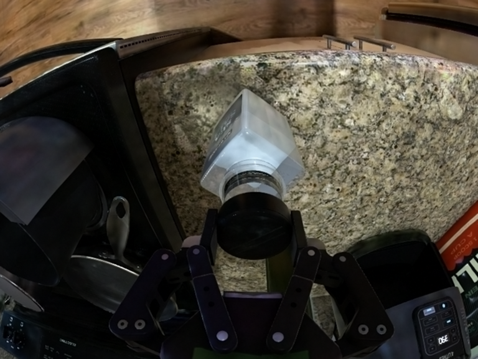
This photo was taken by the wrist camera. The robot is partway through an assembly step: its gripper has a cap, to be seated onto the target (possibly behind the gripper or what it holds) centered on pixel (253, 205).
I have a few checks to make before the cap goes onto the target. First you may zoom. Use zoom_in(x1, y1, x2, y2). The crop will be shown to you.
zoom_in(160, 150, 280, 270)
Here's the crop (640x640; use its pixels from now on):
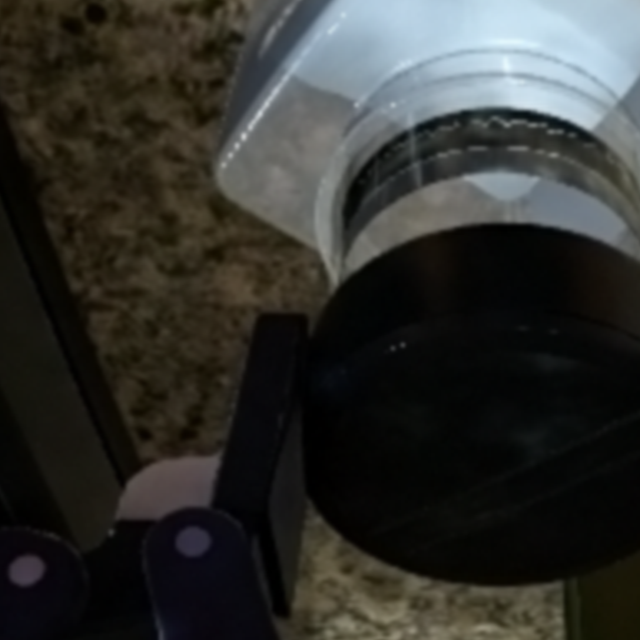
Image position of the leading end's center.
[502, 368]
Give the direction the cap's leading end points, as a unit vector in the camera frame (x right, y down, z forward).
[0.04, -0.60, 0.80]
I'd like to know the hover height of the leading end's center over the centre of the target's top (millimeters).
11.2
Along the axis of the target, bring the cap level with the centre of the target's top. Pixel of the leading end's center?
[500, 314]
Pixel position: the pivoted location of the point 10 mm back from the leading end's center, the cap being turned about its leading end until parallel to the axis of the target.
[503, 421]
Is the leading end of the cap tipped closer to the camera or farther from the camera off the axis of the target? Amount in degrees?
1° closer
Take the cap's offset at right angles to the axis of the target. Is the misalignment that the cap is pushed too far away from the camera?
Yes
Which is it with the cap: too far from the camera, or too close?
Too far from the camera, 3.2 mm.
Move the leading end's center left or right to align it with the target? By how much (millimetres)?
0.6 mm left
